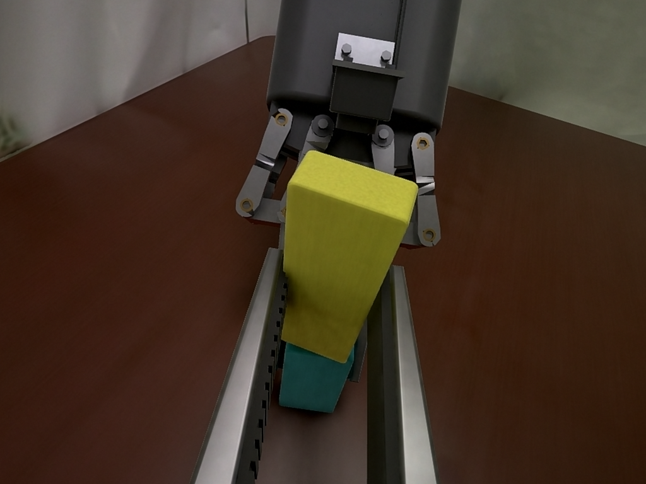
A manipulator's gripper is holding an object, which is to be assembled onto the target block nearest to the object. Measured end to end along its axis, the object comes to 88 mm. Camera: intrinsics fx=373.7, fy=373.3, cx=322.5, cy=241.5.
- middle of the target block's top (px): [321, 340]
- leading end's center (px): [317, 337]
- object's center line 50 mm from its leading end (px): [333, 272]
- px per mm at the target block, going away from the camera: 2.1
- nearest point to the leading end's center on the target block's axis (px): [321, 337]
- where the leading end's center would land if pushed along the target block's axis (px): [316, 339]
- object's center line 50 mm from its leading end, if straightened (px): [335, 259]
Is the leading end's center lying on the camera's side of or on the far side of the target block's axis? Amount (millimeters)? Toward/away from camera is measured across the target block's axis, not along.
camera's side, 0.4 mm
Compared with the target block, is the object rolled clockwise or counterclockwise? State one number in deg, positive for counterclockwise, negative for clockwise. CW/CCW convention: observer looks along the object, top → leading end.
-14
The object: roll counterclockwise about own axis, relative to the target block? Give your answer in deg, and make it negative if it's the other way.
-14
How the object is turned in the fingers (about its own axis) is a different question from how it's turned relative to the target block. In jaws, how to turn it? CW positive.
-14°
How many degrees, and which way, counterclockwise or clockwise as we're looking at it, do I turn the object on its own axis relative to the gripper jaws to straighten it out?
14 degrees counterclockwise
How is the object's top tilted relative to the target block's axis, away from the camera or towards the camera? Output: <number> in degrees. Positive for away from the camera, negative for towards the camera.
-6
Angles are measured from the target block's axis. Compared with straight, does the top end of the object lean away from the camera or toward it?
toward
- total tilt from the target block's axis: 6°
